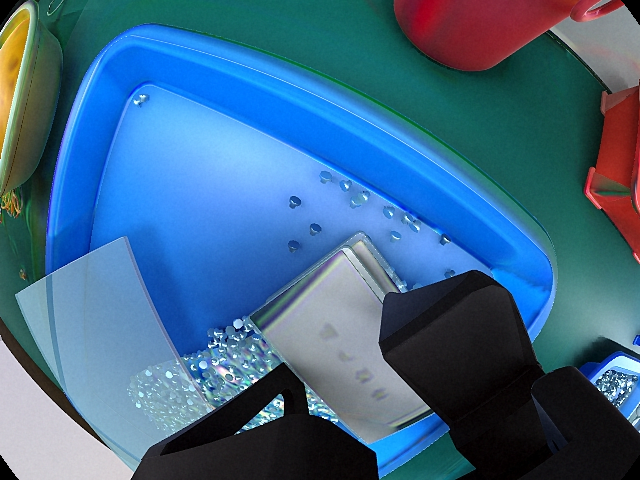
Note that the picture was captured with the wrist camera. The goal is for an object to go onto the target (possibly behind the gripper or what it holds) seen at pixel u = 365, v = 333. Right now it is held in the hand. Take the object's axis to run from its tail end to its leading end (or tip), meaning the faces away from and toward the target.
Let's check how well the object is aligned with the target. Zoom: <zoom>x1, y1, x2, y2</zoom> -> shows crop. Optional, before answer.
<zoom>150, 90, 540, 480</zoom>
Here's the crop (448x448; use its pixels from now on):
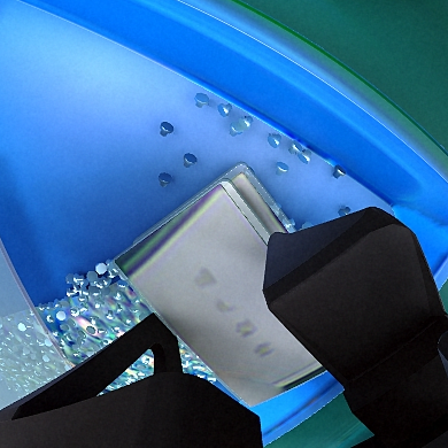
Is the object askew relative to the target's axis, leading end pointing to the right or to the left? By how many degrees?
3.3° right
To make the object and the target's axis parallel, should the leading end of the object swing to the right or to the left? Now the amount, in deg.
3.3° left
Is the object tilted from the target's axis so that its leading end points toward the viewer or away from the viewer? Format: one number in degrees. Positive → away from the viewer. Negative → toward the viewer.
7.0
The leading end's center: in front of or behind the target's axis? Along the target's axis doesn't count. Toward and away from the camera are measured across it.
behind
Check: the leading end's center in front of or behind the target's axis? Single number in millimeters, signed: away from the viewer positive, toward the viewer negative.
3
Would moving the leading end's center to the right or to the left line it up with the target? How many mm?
4 mm right
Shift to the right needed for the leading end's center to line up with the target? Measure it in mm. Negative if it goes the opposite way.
4
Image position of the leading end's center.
(241, 315)
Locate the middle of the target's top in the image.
(247, 280)
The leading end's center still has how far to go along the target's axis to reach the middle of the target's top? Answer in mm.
22 mm
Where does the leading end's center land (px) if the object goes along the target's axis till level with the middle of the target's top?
(239, 286)
